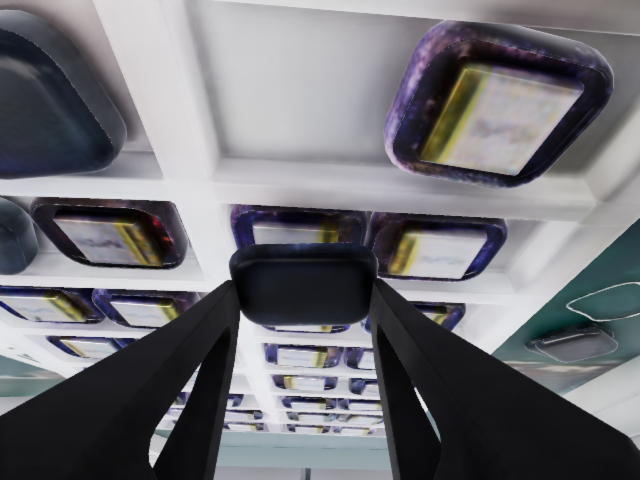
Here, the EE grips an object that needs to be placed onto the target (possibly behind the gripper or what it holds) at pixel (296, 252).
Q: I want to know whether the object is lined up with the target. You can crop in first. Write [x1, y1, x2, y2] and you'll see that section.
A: [180, 140, 400, 360]
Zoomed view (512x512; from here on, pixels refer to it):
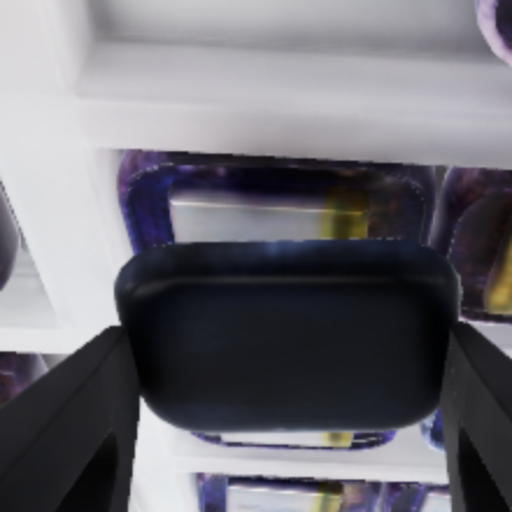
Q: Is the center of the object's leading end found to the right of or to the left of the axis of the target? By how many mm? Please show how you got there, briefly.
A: Leading end at (291, 340), target at (270, 261)
Gap along the axis ≈ 15.7 mm
Pushed straight on, it lands at (296, 251)
Its miss has a component of 25.8 px to the right
Scale that way ≈ 6.53 px/mm
Offset = 25.8 / 6.53 = 4.0 mm
Final answer: right, 4.0 mm
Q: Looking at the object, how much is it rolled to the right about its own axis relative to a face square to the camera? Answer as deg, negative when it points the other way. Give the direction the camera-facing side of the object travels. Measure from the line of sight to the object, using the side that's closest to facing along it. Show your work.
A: Across its leading end, its midline runs from (127, 344) to (456, 337)
Square to the camera, that would run from (125, 335) to (454, 346)
So it's rolled about 5° to the left
Final answer: -5
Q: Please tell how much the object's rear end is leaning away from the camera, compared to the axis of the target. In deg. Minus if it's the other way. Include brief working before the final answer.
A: Leading end at (291, 340)
10 mm back along its center line: (288, 398)
If it were straight, that would be at (287, 406)
The difference has a component of 6.3 px nearer to the camera
At about 3.43 px/mm, that's 6.3 / 3.43 = 1.8 mm
Its rear end leans asin(1.8 / 10) = 10° that way, so its leading end points further from the camera
Final answer: -10
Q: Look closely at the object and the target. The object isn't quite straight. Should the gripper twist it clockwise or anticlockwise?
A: clockwise
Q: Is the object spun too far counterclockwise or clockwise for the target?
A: Counterclockwise
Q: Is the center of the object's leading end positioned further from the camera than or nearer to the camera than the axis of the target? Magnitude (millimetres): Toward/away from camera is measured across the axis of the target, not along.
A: nearer, 3.1 mm
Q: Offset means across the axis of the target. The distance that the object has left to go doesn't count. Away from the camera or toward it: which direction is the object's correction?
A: Away from the camera.
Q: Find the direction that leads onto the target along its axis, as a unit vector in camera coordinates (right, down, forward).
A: [0.03, -0.79, 0.61]
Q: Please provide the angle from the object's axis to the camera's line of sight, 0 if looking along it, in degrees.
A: 49°
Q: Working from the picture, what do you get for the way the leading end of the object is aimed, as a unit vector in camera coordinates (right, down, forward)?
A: [0.00, -0.66, 0.75]
